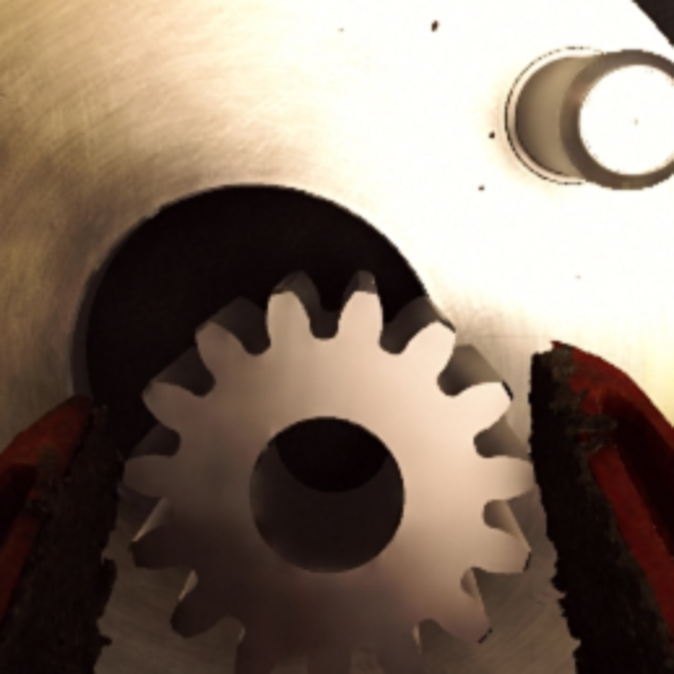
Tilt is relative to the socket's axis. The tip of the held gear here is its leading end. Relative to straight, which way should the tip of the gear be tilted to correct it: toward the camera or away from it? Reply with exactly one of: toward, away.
toward
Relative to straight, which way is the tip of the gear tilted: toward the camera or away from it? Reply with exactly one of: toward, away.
away
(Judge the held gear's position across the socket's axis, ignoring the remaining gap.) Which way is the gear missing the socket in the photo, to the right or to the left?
It's missing it to the right.
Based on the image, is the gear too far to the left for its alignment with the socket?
No
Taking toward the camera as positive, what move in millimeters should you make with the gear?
3.7 mm
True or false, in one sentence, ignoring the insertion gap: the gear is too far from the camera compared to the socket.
True, it is too far from the camera.
